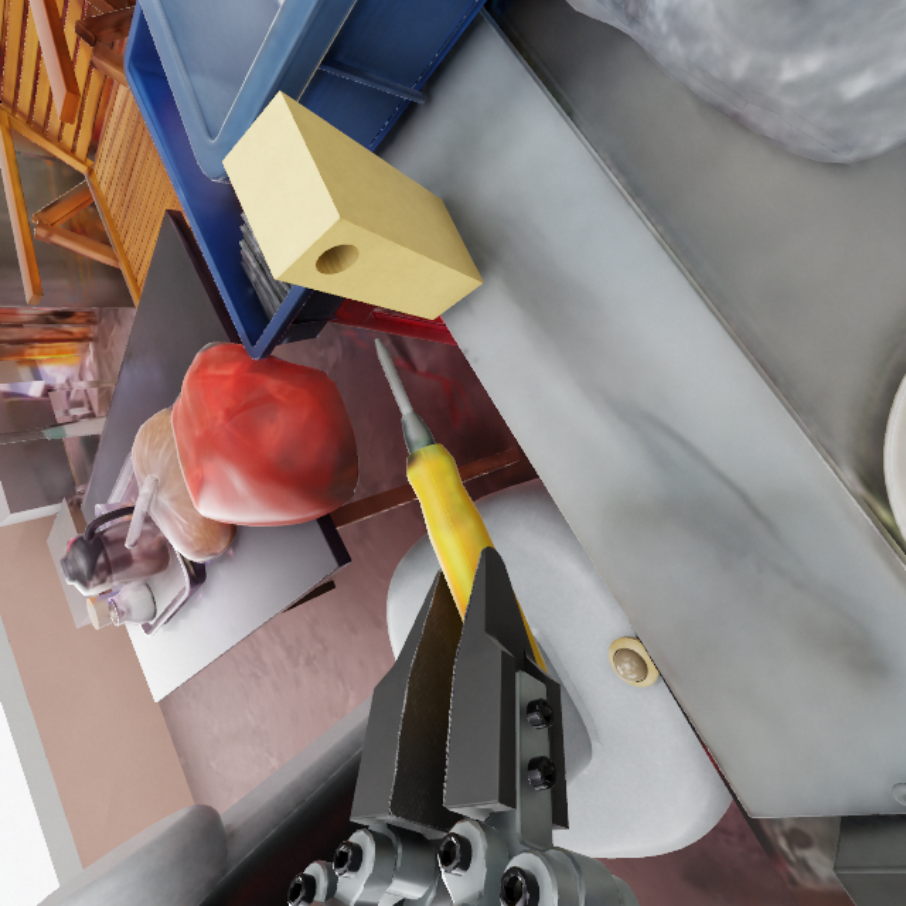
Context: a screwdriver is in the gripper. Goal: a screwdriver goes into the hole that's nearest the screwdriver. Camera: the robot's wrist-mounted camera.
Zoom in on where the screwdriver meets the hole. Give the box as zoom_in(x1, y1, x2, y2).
zoom_in(170, 170, 490, 490)
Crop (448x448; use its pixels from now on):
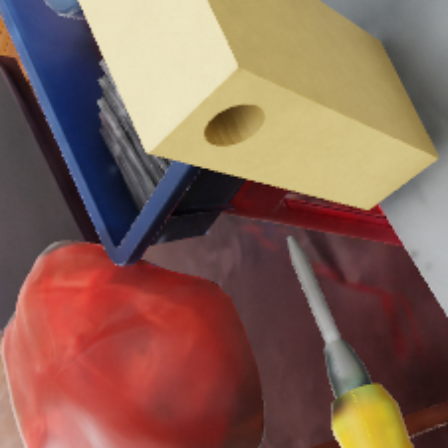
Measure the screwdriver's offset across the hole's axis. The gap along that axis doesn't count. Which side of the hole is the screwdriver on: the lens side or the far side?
the lens side
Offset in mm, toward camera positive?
4 mm
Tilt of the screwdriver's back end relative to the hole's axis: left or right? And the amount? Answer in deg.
2.3° left
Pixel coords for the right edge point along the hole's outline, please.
x=264, y=112
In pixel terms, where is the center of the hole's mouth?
x=234, y=125
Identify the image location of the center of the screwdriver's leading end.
x=290, y=237
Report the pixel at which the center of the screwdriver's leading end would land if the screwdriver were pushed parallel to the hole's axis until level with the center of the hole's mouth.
x=233, y=115
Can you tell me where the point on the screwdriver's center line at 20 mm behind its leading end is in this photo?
x=324, y=318
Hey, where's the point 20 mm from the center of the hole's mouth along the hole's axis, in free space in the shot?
x=270, y=201
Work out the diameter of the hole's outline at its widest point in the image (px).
65
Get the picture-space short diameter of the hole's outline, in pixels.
36
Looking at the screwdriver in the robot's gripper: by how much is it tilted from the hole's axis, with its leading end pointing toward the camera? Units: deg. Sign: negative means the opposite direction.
-5.4
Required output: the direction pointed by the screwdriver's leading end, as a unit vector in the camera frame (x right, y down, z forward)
[-0.38, -0.89, 0.23]
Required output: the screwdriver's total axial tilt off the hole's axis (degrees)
5.8
